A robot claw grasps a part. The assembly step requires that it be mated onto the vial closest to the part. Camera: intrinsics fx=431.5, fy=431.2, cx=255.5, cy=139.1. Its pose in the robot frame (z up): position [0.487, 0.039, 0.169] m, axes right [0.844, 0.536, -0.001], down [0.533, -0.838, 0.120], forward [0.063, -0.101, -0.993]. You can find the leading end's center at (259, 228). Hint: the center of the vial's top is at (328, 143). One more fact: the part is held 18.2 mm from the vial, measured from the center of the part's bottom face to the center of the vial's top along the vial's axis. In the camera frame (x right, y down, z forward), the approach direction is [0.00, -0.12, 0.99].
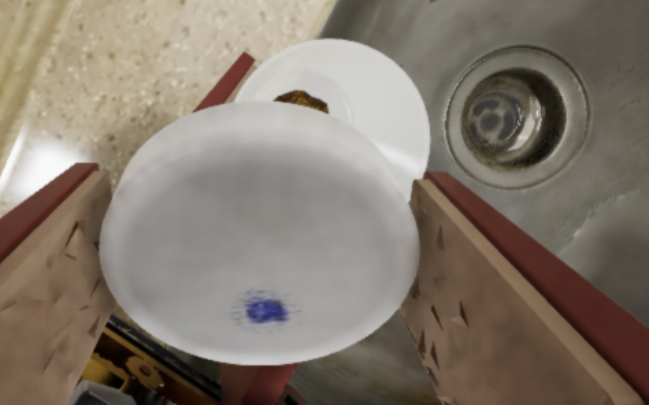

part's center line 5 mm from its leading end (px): (259, 252)
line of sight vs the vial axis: 12 deg
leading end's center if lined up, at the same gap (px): (348, 159)
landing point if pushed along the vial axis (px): (258, 198)
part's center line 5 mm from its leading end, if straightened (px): (259, 239)

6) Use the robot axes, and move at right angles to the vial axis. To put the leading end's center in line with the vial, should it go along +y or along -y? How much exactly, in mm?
16.3 mm +y

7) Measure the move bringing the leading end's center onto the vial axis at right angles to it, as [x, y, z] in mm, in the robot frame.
[5.6, 16.3, 0.0]

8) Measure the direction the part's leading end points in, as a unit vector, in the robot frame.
[-0.21, 0.34, -0.92]

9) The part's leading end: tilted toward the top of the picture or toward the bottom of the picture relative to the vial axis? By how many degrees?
24 deg up

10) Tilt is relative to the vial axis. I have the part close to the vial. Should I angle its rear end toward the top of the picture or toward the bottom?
Top

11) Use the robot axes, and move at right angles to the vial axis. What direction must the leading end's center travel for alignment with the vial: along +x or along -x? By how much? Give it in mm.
5.6 mm +x

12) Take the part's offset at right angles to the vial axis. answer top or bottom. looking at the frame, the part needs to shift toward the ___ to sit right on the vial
top

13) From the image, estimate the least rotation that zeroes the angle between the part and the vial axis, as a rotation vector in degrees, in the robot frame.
[-20, -12, 0]

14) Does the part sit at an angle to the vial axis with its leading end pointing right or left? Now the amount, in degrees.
0 deg
